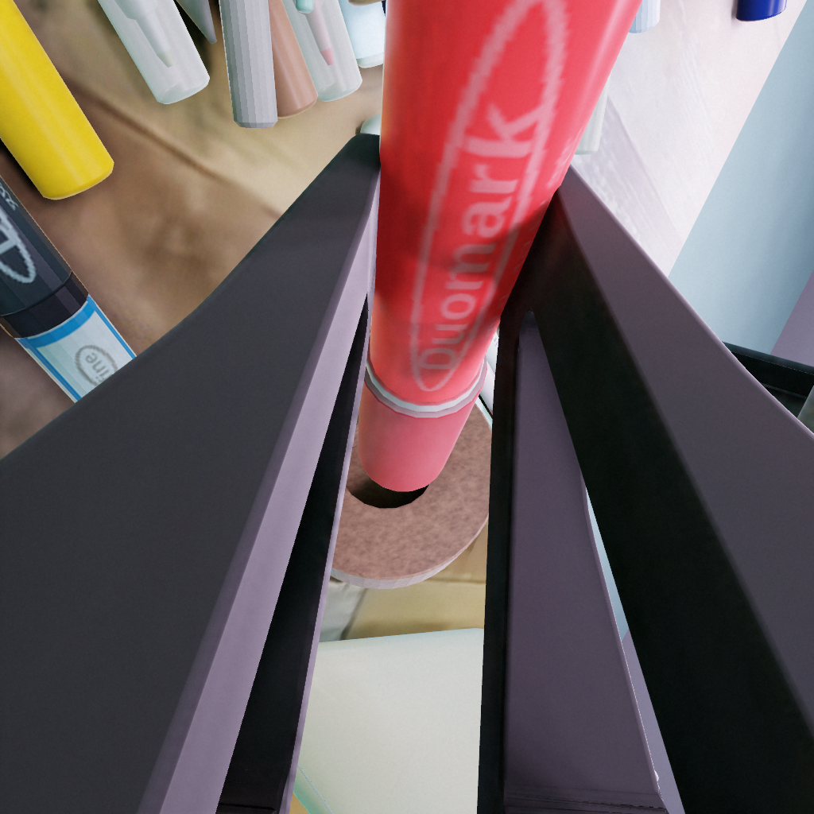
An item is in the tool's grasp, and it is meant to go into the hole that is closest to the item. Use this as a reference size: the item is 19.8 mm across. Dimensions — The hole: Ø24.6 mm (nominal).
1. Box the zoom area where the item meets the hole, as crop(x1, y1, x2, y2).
crop(220, 270, 590, 640)
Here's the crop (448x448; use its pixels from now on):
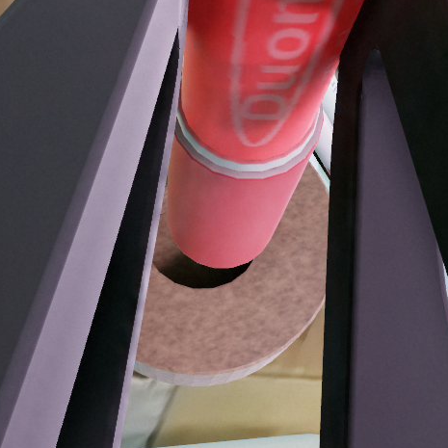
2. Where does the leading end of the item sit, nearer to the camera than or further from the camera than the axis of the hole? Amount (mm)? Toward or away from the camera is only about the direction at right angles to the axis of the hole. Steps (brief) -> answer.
Leading end at (220, 216), hole at (201, 230)
Gap along the axis ≈ 17.3 mm
Pushed straight in, it lands at (214, 244)
Its miss has a component of 11.4 px nearer to the camera
Scale that way ≈ 4.6 px/mm
Offset = 11.4 / 4.6 = 2.5 mm
Answer: nearer, 2.5 mm
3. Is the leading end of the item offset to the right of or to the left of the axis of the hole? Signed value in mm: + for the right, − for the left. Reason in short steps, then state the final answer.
Leading end at (220, 216), hole at (201, 230)
Gap along the axis ≈ 17.3 mm
Pushed straight in, it lands at (214, 244)
Its miss has a component of 15.2 px to the right
Scale that way ≈ 4.81 px/mm
Offset = 15.2 / 4.81 = 3.2 mm
Answer: 3.2
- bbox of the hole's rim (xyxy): [142, 175, 260, 288]
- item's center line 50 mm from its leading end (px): (252, 81)
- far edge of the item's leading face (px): (230, 168)
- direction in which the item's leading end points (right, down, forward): [-0.08, 0.39, 0.92]
